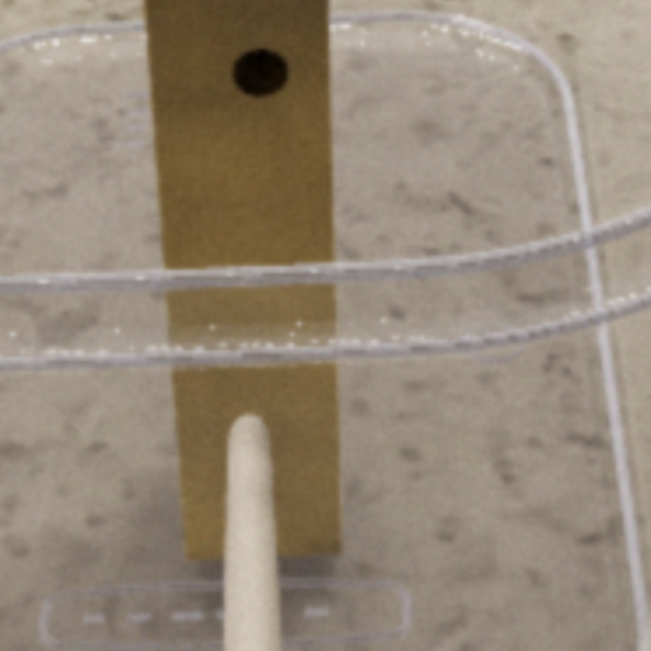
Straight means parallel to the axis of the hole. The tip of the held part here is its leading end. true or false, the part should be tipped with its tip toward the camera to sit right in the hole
false

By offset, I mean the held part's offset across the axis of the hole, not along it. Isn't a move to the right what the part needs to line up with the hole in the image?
Yes

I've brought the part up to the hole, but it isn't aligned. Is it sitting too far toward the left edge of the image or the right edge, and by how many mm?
The left edge, 2.7 mm
